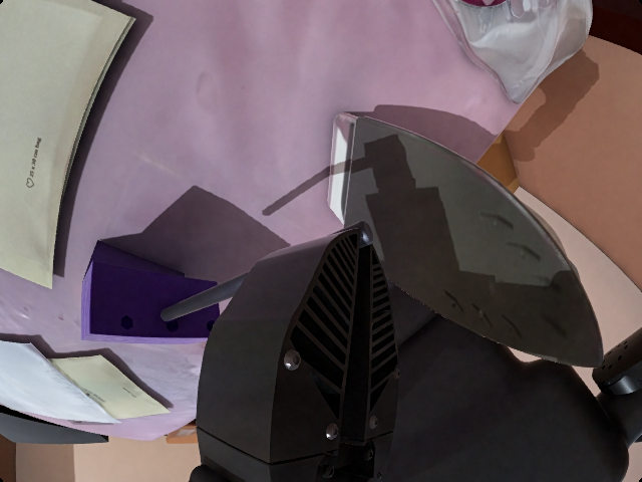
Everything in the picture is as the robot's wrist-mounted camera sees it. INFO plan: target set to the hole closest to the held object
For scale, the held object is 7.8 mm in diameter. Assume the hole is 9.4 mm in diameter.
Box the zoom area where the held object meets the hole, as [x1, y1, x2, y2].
[110, 270, 220, 380]
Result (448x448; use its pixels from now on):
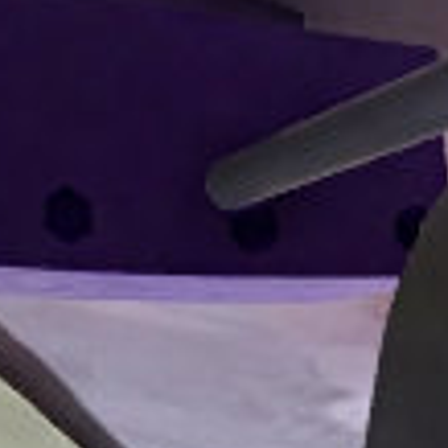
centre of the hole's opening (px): [254, 226]
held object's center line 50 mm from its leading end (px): [386, 120]
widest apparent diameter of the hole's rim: 58 px
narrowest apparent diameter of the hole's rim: 49 px
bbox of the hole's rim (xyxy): [229, 198, 279, 254]
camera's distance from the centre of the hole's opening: 19.7 cm
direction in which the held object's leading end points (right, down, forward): [-0.81, 0.36, 0.47]
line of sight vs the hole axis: 26°
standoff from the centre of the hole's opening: 8.9 mm
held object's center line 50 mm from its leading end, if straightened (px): [380, 120]
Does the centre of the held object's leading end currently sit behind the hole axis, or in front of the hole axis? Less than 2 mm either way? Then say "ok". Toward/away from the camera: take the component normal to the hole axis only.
in front
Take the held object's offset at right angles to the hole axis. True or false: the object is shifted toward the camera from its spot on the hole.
True
